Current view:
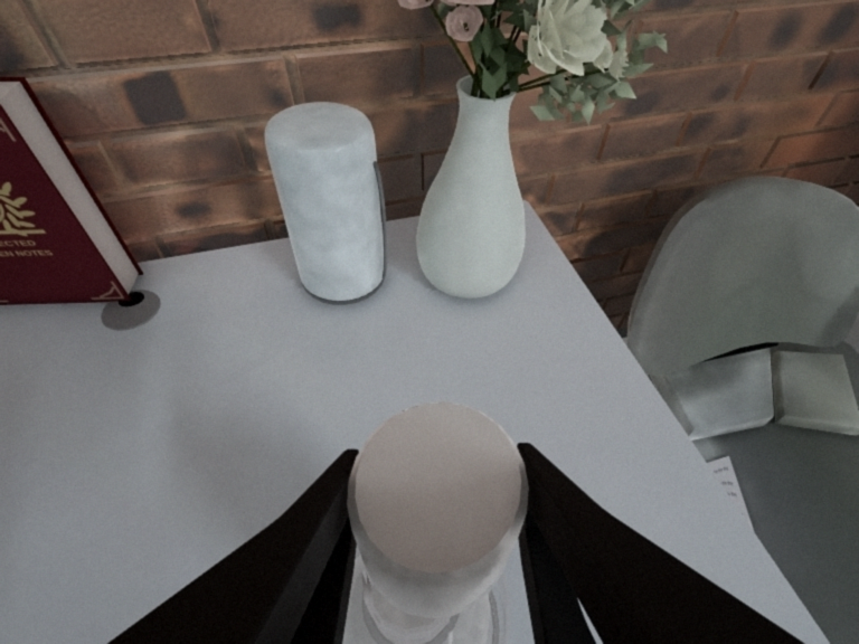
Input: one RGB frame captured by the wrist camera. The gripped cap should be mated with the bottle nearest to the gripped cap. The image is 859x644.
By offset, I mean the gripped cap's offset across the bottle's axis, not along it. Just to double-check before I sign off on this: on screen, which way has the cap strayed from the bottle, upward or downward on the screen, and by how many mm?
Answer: Downward, 0.9 mm
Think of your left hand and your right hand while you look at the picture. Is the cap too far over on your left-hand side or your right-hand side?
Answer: It's too far over on the right-hand side.
